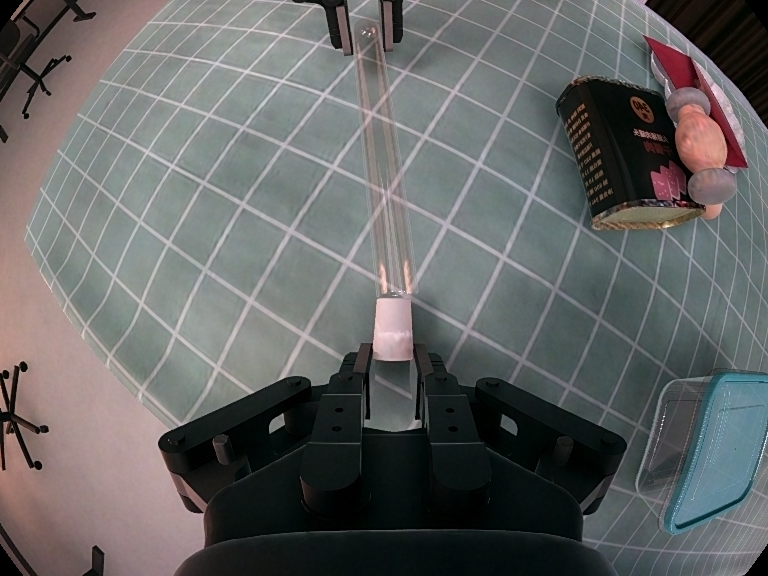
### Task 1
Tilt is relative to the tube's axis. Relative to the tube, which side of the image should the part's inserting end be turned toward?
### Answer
Left
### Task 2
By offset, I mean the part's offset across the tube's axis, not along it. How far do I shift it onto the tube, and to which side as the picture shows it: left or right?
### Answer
1.9 mm to the right
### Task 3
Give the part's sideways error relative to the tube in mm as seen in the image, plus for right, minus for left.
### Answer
-1.9 mm
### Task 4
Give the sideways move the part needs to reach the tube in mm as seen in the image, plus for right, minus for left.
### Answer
+1.9 mm
